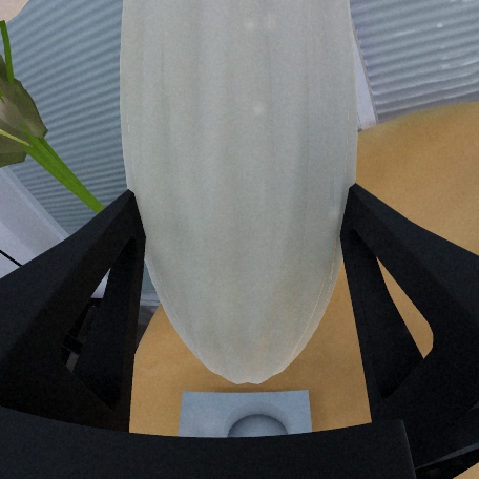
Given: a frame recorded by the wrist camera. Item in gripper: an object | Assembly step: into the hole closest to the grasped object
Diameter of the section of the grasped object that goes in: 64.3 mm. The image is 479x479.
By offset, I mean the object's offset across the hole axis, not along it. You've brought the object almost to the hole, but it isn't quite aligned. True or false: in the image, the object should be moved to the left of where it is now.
False
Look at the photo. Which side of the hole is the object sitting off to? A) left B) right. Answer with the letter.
A
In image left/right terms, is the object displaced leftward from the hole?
Yes
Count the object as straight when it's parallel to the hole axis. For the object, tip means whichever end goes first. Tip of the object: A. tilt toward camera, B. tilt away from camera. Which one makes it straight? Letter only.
A
